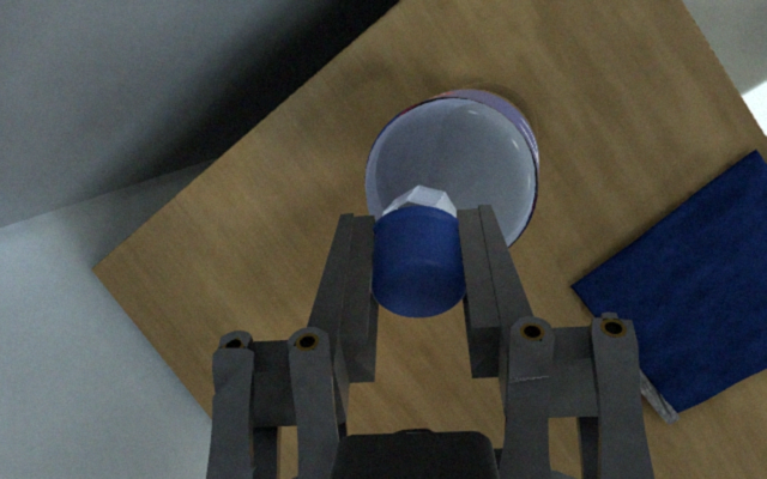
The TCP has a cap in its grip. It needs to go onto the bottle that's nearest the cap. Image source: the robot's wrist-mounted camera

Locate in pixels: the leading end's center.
(417, 240)
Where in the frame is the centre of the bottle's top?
(414, 234)
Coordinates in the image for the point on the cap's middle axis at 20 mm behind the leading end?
(418, 286)
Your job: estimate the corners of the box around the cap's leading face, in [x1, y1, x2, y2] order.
[368, 205, 465, 271]
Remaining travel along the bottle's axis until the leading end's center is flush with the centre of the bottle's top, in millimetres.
9.1 mm
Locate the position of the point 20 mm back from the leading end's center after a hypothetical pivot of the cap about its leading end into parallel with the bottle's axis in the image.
(403, 261)
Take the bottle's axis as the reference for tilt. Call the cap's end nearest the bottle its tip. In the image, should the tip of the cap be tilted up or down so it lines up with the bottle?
down
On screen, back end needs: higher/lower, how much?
Higher, 28°
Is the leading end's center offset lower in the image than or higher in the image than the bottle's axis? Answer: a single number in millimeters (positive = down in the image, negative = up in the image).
-0.7
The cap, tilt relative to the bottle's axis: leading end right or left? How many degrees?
Left, 13°
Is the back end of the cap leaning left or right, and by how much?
Right, 13°
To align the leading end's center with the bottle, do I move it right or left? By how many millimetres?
Left, 3.0 mm
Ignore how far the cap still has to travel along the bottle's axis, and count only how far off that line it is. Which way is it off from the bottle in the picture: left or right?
Right
